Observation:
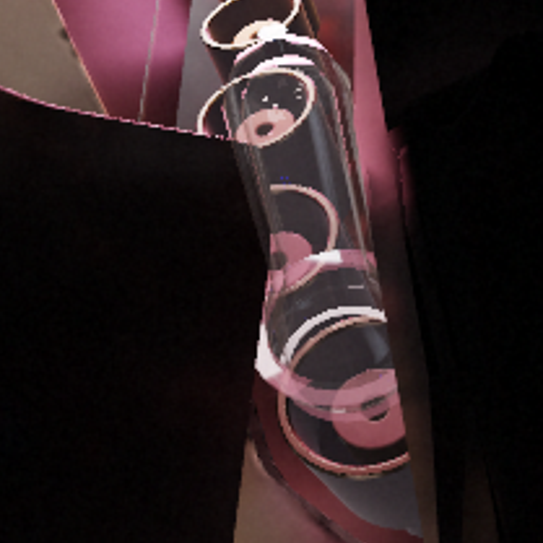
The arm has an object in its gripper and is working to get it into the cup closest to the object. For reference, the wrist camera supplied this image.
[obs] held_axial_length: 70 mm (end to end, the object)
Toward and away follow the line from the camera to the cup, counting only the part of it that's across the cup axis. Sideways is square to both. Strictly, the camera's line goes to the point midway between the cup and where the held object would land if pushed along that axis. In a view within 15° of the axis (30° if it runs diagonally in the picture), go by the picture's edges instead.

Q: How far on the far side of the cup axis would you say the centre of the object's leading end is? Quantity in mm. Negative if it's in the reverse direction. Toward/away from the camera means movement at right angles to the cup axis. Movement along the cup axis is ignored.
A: -3.6
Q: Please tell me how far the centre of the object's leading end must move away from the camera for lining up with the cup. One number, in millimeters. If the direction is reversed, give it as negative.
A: +3.6
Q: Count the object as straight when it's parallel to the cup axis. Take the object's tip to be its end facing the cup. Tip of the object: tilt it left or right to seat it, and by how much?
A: Right by 8°
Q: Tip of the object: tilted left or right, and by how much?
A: Left by 8°
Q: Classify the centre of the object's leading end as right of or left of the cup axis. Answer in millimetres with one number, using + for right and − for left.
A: +0.1
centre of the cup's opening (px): (365, 390)
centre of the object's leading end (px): (348, 361)
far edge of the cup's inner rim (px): (332, 333)
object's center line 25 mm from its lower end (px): (328, 280)
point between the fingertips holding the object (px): (309, 165)
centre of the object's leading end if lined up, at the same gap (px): (340, 347)
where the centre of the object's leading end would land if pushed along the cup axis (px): (372, 403)
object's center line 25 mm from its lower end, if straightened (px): (307, 287)
